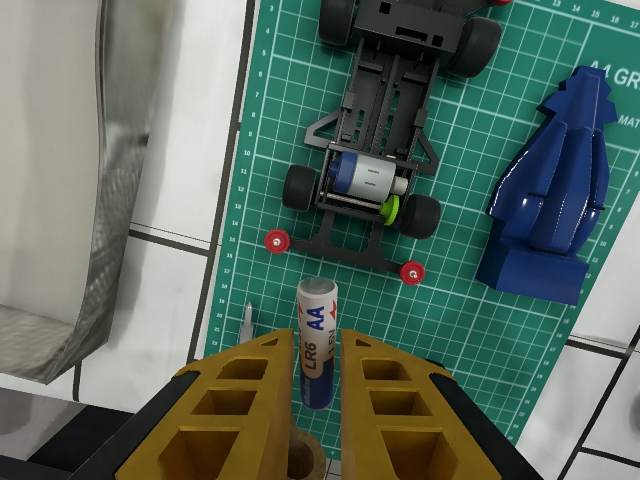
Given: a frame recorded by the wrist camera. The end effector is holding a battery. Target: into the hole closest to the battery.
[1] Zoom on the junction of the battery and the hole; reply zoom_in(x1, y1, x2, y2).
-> zoom_in(230, 190, 520, 480)
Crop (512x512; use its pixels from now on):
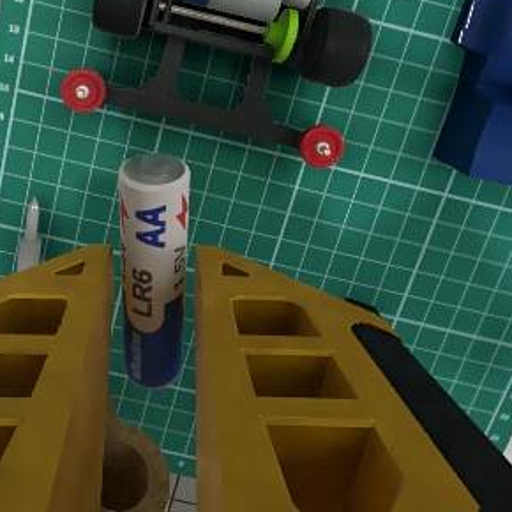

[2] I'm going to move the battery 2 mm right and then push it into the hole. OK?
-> No. That move goes the wrong way. Tilt the battery's back end 10° right and 11° away from the camera, pivoting on its leading end. Shift the battery 2 mm left. Then guide it straight in.

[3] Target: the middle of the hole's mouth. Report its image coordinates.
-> (117, 473)

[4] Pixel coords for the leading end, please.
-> (153, 364)

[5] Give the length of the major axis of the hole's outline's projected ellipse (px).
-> 71 px

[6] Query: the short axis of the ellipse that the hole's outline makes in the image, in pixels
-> 63 px

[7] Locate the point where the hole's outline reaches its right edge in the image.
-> (148, 485)

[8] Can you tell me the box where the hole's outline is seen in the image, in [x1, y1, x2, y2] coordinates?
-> [84, 441, 148, 511]

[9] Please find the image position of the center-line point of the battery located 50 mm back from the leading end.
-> (154, 164)

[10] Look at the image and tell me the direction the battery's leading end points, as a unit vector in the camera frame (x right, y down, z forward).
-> [-0.01, 0.93, 0.36]

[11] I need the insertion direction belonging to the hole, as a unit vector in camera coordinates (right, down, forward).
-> [-0.22, 0.95, 0.20]

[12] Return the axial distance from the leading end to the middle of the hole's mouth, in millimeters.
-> 31 mm

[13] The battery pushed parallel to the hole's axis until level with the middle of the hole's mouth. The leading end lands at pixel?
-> (124, 473)
